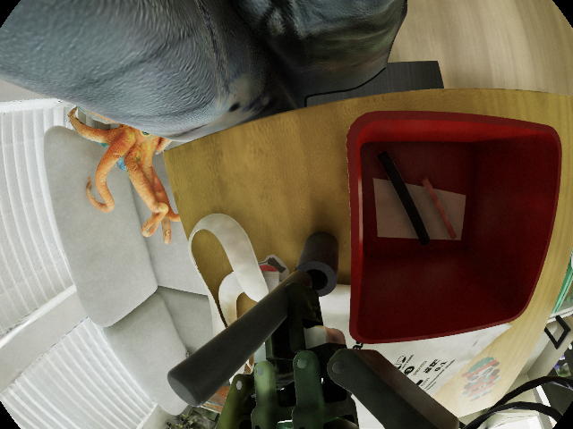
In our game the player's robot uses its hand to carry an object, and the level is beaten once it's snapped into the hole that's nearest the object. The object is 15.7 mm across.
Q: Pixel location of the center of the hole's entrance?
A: [314, 280]
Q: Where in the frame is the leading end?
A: [301, 280]
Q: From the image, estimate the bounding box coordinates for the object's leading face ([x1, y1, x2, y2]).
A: [290, 269, 313, 291]
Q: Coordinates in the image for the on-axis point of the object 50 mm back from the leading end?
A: [264, 318]
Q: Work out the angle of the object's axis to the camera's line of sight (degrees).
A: 31°
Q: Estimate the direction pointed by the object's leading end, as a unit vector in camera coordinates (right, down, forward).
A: [0.42, -0.13, 0.90]
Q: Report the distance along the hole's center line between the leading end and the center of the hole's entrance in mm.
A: 15.0 mm
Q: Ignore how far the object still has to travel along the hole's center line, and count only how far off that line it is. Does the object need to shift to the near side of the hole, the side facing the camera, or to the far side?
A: far
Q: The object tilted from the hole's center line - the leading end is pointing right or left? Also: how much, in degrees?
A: Right, 13°
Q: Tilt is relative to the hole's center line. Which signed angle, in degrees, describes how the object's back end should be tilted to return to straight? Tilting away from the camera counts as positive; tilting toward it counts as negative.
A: +7°
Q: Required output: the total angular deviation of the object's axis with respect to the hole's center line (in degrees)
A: 15°
